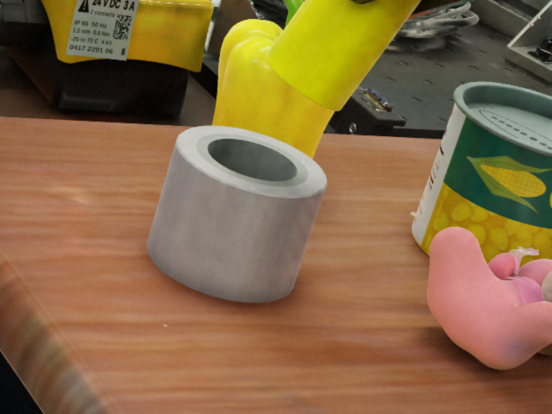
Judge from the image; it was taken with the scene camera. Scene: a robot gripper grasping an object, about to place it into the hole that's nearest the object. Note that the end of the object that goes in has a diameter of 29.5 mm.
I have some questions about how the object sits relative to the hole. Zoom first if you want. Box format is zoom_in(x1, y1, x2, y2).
zoom_in(80, 0, 410, 330)
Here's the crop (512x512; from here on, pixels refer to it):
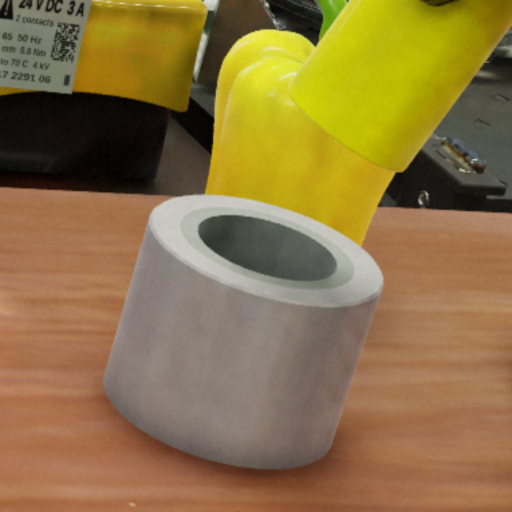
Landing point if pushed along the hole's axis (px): (301, 270)
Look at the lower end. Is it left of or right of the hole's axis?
Right
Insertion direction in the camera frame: [-0.28, 0.88, 0.39]
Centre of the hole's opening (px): (267, 247)
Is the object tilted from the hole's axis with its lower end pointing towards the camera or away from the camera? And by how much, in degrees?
Towards, 6°
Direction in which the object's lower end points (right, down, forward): [-0.57, 0.78, 0.26]
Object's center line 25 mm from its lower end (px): (416, 30)
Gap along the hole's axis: 32.5 mm
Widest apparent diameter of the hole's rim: 144 px
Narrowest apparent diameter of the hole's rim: 53 px
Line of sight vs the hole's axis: 69°
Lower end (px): (345, 129)
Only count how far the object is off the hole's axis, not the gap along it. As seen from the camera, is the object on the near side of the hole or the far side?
near
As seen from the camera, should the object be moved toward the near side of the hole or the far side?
far
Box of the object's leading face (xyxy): [286, 85, 403, 173]
